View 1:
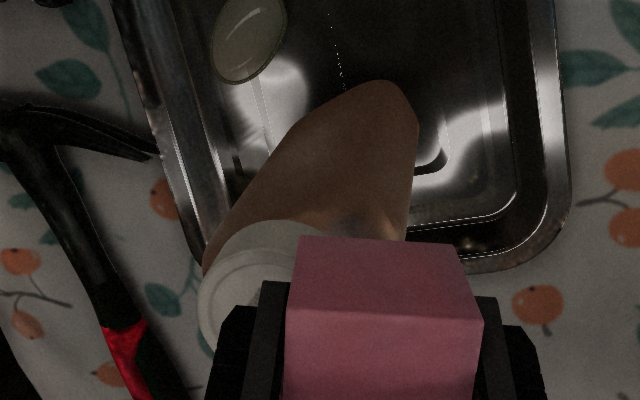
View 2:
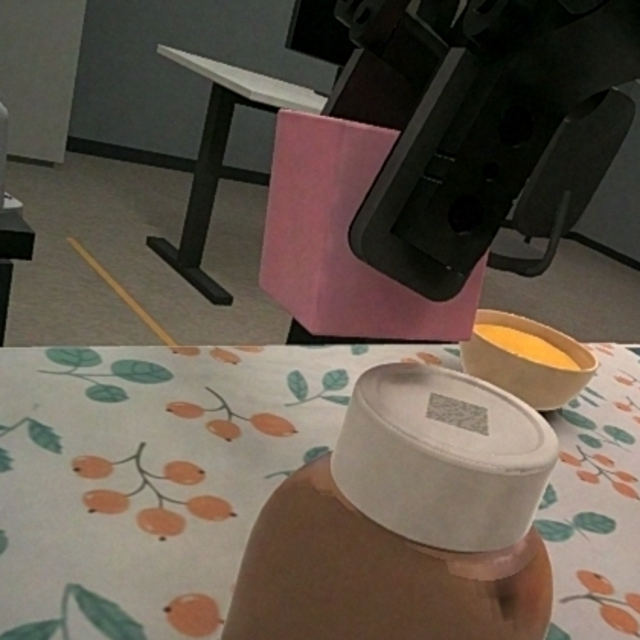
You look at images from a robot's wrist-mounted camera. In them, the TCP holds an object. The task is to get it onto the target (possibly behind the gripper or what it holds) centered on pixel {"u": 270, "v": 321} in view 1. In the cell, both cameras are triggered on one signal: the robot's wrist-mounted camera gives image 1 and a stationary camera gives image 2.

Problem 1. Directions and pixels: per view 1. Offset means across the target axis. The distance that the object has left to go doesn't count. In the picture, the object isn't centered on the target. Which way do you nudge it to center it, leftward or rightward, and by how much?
Leftward, 22.3 mm

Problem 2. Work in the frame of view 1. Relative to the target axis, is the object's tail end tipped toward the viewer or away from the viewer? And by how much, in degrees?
toward, 6.3 degrees
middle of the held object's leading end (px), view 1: (371, 303)
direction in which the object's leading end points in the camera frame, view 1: [0.04, -0.32, 0.95]
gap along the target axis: 6.5 mm
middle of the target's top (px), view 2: (461, 408)
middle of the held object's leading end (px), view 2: (360, 313)
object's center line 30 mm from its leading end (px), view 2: (383, 163)

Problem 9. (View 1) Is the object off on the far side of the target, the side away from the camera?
No

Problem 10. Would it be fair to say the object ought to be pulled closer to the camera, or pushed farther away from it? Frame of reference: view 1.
pushed
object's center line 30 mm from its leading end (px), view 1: (377, 375)

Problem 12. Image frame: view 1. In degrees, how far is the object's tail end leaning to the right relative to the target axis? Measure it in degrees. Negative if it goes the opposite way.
6.1
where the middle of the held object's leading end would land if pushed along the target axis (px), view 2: (351, 342)
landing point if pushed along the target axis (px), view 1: (374, 289)
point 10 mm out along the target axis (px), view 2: (478, 361)
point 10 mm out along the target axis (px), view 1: (260, 343)
